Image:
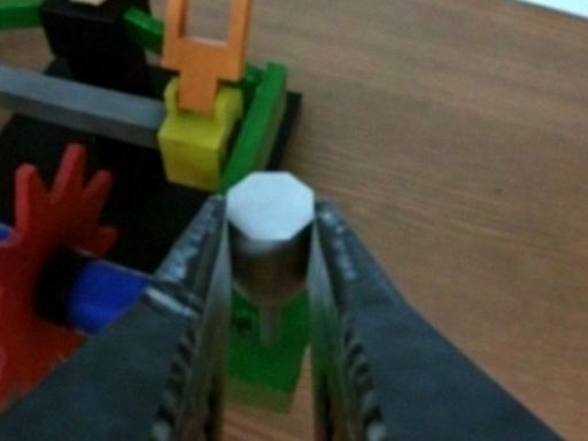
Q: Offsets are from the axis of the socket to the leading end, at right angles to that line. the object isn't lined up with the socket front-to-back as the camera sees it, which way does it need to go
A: back, away from the camera

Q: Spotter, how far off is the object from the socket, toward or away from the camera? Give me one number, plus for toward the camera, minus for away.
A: +6.4 mm

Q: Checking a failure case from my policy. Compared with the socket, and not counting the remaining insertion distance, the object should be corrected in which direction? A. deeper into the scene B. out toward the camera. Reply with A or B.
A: A

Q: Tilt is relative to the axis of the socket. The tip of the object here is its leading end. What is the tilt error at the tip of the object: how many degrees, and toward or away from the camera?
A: 6° toward the camera

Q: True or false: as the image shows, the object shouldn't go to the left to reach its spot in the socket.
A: False

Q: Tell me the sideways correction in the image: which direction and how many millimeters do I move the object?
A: Left, 5.8 mm

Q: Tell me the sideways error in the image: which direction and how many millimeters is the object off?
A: Right, 5.8 mm
